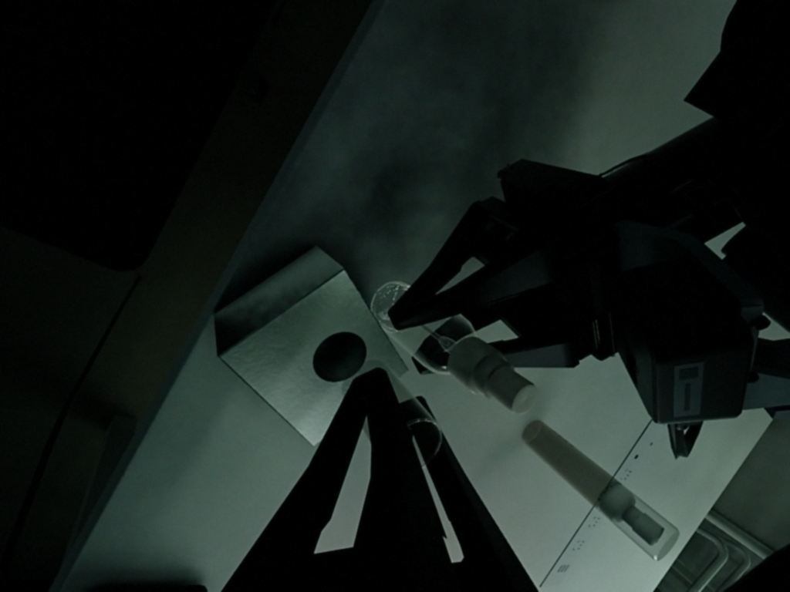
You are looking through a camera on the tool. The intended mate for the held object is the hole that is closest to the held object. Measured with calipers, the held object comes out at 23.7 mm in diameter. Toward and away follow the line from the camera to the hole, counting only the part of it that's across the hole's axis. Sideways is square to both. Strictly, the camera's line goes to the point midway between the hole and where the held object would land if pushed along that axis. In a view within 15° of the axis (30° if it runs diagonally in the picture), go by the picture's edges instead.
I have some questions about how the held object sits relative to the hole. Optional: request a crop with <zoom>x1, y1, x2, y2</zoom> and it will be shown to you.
<zoom>280, 310, 420, 450</zoom>
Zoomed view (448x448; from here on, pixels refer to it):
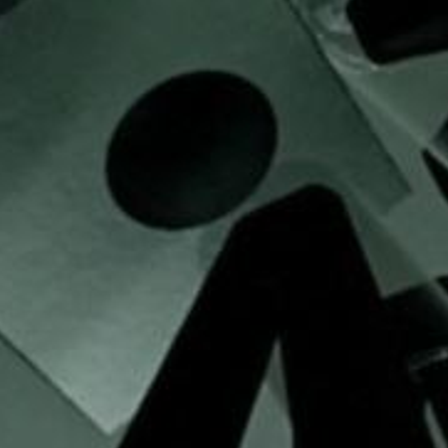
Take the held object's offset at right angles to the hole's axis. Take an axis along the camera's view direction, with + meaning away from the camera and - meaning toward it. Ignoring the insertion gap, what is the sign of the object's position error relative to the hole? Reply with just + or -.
+
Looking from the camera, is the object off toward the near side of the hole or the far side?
Far side
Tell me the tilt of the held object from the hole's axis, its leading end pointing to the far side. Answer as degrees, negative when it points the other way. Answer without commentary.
1
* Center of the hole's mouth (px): (194, 152)
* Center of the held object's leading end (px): (281, 239)
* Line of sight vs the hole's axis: 35°
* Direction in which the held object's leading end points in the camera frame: [-0.45, -0.32, 0.84]
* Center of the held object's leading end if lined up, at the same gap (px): (253, 238)
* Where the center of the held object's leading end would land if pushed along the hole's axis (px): (219, 153)
